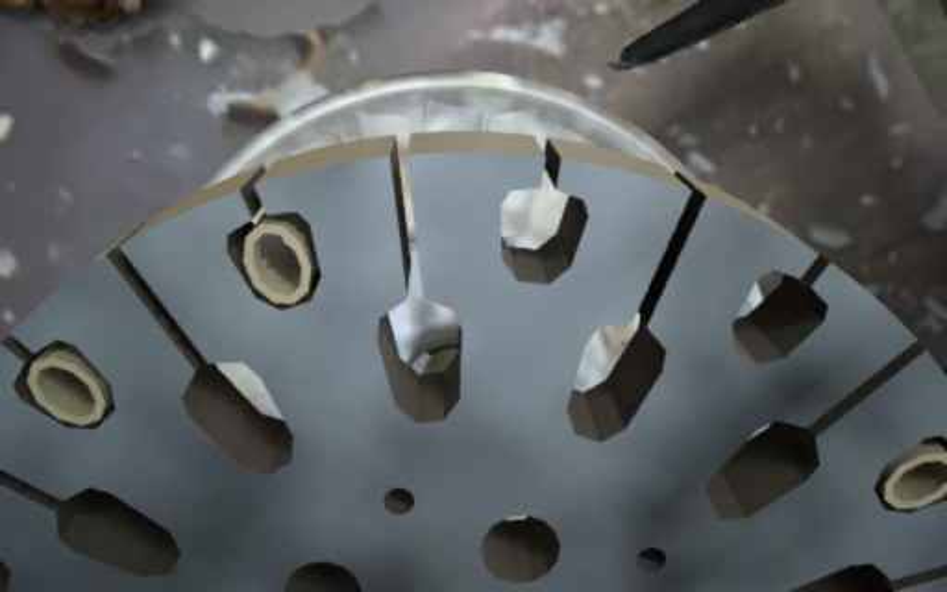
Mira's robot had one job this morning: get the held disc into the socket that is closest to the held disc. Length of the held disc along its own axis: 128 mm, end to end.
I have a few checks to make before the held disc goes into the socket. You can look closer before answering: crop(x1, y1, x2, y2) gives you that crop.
crop(320, 270, 600, 550)
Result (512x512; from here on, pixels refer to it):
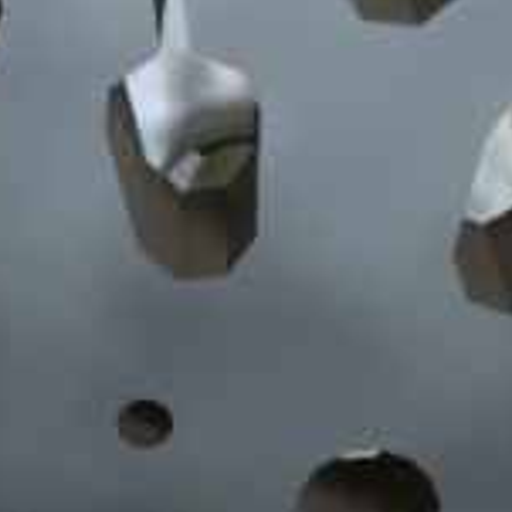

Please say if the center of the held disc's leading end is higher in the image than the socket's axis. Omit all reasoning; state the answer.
Yes

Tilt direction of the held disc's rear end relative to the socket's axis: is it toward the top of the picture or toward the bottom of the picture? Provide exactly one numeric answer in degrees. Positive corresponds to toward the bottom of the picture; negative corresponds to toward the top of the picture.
+10.6

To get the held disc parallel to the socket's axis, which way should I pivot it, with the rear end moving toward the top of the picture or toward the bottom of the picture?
Up
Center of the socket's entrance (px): (246, 237)
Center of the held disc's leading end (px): (244, 198)
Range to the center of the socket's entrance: 19.4 cm
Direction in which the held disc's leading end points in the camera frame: [-0.03, -0.33, 0.94]
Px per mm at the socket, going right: 8.9

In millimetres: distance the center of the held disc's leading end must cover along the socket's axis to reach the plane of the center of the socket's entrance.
Unclear when looking along the axis: about 0 to 9 mm. A side view would help.
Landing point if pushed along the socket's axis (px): (244, 192)
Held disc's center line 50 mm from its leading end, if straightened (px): (247, 341)
